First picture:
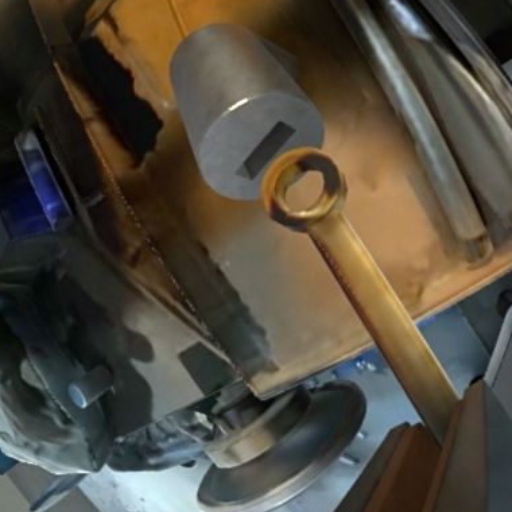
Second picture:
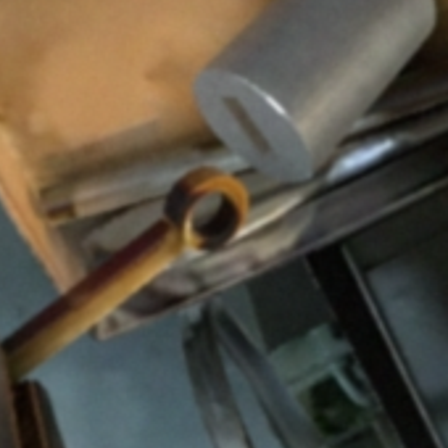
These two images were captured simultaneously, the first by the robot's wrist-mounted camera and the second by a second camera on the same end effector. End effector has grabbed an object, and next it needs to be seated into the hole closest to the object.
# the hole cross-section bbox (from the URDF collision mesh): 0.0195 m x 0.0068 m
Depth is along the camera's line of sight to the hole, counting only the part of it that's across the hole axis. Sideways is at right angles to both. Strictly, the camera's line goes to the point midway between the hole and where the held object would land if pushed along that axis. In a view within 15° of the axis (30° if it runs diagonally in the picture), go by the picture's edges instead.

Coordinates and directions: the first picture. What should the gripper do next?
Tilt the object's tail end 11° to the near side, pivoting on its leading end. Roll it 14° counterclockwise, as seen from its tail end. Move the object 3.1 mm left and 5.7 mm to the far side. Then slide it straight in.

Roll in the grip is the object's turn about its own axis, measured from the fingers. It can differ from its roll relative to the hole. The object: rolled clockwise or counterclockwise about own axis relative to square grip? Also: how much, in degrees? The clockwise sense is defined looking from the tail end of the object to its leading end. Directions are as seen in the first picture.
13° clockwise

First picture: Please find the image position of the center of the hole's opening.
(264, 151)

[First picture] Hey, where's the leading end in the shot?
(284, 161)

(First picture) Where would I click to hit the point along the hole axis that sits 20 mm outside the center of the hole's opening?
(292, 201)

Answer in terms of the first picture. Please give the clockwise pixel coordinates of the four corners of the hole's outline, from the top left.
(279, 120), (296, 130), (251, 180), (233, 173)

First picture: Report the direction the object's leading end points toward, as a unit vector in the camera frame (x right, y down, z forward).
[-0.50, -0.81, 0.31]

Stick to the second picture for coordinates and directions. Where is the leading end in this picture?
(237, 183)

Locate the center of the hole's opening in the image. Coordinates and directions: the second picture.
(250, 128)

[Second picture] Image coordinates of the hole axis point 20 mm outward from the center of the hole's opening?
(195, 187)

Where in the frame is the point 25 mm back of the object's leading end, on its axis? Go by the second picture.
(153, 252)

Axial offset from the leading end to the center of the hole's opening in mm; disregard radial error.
12.7 mm

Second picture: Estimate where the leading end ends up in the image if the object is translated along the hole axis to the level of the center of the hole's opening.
(271, 146)

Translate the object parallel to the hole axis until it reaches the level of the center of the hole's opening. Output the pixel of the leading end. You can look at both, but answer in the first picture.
(267, 131)
